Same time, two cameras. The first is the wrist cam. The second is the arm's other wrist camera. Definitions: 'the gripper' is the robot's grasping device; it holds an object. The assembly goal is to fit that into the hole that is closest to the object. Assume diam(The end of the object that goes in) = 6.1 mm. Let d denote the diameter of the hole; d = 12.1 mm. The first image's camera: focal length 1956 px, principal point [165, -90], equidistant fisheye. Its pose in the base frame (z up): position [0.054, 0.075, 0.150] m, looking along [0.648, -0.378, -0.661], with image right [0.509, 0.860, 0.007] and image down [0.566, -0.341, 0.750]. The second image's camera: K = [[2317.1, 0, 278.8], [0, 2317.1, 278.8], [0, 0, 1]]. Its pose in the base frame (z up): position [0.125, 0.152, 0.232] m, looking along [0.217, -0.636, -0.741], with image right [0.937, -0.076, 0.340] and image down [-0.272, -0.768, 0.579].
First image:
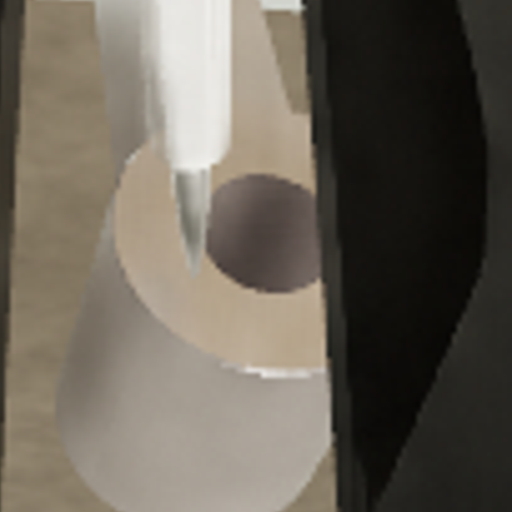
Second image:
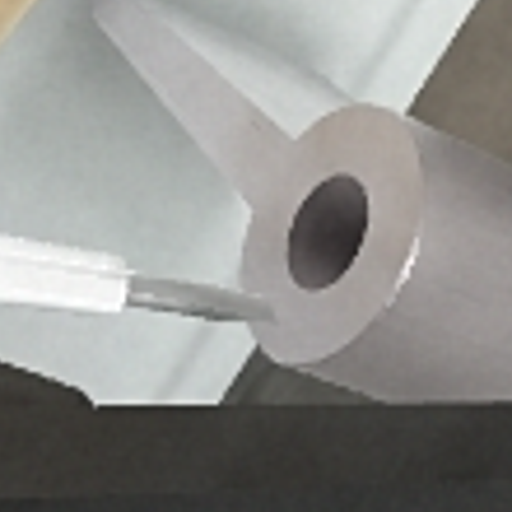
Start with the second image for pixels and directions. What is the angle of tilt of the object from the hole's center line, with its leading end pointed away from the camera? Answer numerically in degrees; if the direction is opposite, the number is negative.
-5
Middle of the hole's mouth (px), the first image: [268, 232]
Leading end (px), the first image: [193, 255]
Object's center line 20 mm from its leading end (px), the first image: [188, 113]
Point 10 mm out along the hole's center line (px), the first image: [296, 169]
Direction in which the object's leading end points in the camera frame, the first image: [0.03, 0.66, 0.75]
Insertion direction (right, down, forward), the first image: [-0.18, 0.65, 0.74]
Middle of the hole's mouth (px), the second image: [327, 232]
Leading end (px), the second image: [269, 310]
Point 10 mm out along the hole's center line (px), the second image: [249, 199]
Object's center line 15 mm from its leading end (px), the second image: [130, 289]
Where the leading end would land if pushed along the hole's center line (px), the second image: [304, 323]
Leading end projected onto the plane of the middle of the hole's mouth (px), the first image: [183, 282]

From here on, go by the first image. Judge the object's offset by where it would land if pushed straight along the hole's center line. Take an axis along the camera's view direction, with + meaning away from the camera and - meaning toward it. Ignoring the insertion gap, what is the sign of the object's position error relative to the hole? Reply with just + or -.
-
